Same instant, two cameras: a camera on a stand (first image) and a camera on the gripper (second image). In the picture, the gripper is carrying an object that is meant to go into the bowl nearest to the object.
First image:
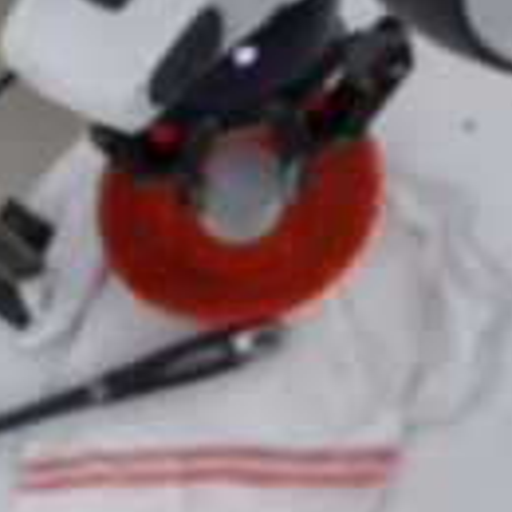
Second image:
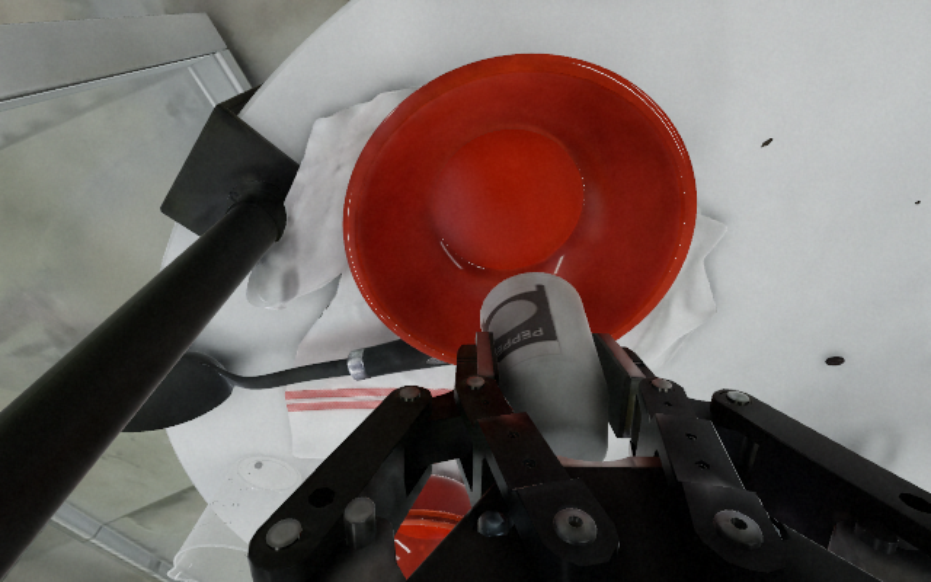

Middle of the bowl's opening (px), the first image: [228, 196]
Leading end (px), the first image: [239, 206]
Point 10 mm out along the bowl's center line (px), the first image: [228, 191]
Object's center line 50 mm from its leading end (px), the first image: [240, 180]
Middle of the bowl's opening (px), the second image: [517, 250]
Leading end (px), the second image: [530, 315]
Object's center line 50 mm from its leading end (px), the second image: [550, 403]
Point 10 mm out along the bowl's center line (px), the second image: [519, 260]
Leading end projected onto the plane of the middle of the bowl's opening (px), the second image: [523, 278]
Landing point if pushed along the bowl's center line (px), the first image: [239, 218]
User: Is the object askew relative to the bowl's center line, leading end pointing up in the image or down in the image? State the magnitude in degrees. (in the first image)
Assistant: Down, 1 degree
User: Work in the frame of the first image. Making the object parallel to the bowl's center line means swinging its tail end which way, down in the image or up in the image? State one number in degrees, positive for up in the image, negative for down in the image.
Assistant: -1
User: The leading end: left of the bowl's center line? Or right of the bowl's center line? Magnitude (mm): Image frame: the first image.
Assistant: Right, 5.8 mm
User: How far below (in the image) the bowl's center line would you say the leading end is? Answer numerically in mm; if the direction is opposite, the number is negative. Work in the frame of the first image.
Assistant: +15.2
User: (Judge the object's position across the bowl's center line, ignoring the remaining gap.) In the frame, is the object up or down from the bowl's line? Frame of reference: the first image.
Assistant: It's down from the line in the frame.
